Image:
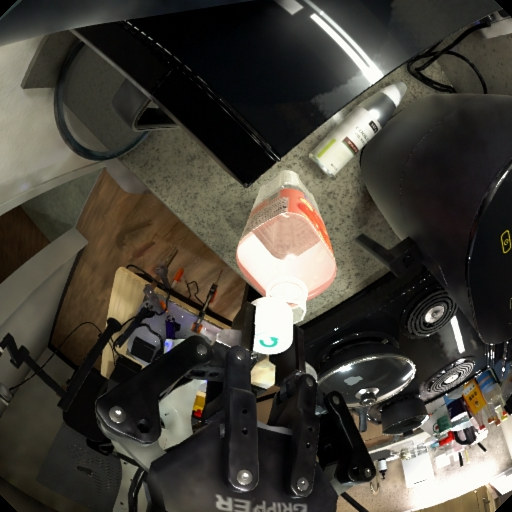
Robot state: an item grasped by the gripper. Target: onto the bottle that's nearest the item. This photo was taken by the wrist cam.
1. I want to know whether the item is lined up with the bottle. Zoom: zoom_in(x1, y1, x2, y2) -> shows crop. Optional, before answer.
zoom_in(210, 260, 340, 390)
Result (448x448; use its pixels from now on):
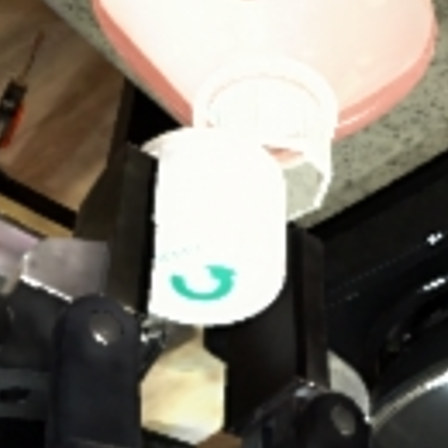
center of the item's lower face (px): [205, 187]
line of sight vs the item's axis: 43 degrees
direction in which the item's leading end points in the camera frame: [0.10, -0.49, 0.87]
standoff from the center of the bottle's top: 5.7 mm
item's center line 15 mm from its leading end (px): [200, 243]
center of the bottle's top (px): [270, 183]
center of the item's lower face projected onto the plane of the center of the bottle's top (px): [207, 167]
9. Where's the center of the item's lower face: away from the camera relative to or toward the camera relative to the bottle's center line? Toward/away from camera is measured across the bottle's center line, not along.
toward
